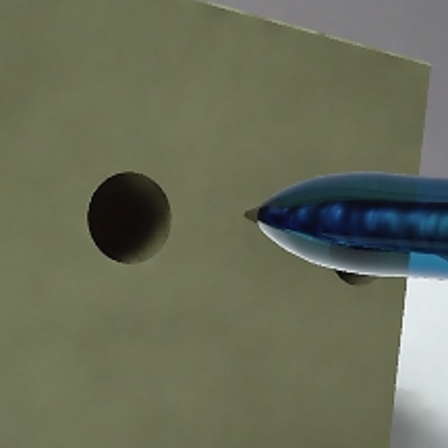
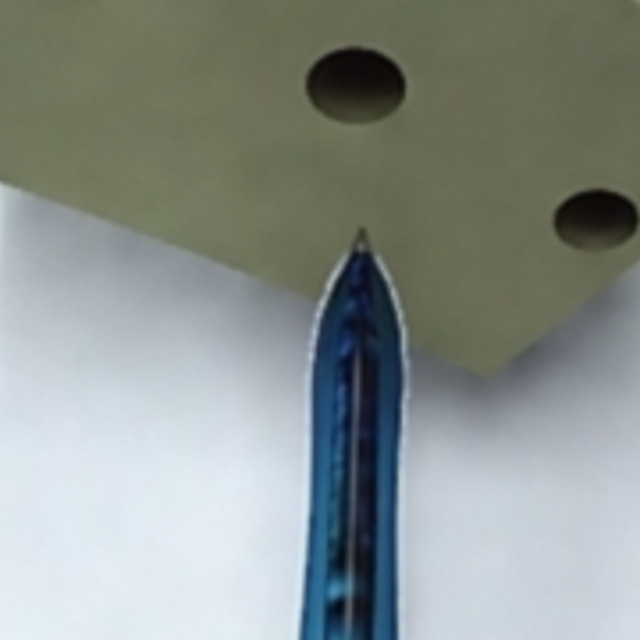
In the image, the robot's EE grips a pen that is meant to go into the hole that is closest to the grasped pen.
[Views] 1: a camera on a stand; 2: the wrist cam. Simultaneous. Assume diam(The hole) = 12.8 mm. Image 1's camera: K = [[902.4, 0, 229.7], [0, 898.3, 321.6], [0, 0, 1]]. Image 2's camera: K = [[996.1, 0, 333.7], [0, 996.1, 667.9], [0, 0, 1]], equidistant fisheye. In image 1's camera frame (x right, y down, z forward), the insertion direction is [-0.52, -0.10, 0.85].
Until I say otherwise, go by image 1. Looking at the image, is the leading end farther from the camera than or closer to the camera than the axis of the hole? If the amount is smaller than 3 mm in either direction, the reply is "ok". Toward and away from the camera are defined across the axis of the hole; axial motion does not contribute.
ok

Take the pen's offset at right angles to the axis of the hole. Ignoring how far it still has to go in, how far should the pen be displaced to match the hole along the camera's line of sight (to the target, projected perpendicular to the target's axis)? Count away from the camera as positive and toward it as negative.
-1.5 mm

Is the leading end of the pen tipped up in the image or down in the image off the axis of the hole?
Up

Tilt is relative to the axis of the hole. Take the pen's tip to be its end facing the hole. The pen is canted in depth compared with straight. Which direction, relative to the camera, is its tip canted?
Toward the camera

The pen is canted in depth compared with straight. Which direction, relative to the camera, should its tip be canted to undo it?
Away from the camera
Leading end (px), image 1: (244, 214)
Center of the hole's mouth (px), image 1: (130, 218)
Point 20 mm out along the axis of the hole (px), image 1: (201, 218)
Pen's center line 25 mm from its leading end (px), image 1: (397, 225)
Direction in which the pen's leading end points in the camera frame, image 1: [-0.54, -0.14, 0.83]
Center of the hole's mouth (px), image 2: (355, 87)
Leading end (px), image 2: (362, 227)
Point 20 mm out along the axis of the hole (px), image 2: (350, 183)
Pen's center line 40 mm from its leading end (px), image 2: (351, 549)
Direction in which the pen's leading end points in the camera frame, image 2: [0.04, -0.95, 0.31]
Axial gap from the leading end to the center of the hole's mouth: 27.3 mm
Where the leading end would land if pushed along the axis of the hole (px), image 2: (368, 88)
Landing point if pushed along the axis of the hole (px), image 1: (140, 214)

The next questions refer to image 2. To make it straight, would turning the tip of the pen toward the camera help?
No
